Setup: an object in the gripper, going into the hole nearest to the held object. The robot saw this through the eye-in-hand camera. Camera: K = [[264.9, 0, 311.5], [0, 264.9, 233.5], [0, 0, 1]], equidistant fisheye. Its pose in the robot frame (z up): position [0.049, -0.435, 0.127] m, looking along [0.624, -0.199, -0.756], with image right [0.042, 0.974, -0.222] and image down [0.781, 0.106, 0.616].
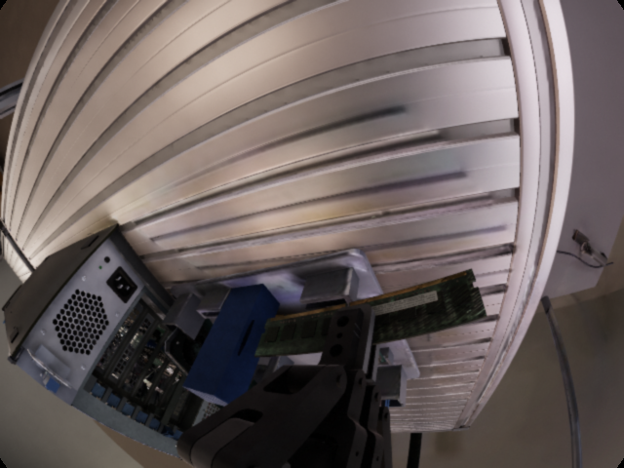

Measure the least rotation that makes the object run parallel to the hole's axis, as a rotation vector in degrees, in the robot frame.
[3, 1, -4]

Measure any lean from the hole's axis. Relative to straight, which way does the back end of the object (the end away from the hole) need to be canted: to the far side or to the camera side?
Far side

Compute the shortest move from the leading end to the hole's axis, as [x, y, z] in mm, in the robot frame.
[-0.1, -0.1, -0.3]

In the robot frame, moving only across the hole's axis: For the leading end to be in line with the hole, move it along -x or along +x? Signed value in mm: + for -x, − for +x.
+0.1

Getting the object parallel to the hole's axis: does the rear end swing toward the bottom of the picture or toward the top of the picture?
down

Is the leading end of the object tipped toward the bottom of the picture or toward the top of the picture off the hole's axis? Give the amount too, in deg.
down, 5°

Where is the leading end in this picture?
(261, 337)

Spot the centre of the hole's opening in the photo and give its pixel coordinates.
(246, 336)

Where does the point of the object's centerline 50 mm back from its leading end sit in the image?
(328, 328)

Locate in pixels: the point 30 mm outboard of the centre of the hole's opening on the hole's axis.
(281, 336)

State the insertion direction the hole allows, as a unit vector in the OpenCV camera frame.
[-0.87, 0.23, 0.44]

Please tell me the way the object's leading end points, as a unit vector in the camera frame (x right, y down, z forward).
[-0.85, 0.31, 0.43]

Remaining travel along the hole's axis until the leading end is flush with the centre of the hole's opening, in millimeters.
14.1 mm

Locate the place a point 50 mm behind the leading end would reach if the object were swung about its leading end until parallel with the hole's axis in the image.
(329, 334)

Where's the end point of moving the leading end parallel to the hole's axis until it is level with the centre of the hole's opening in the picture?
(246, 337)
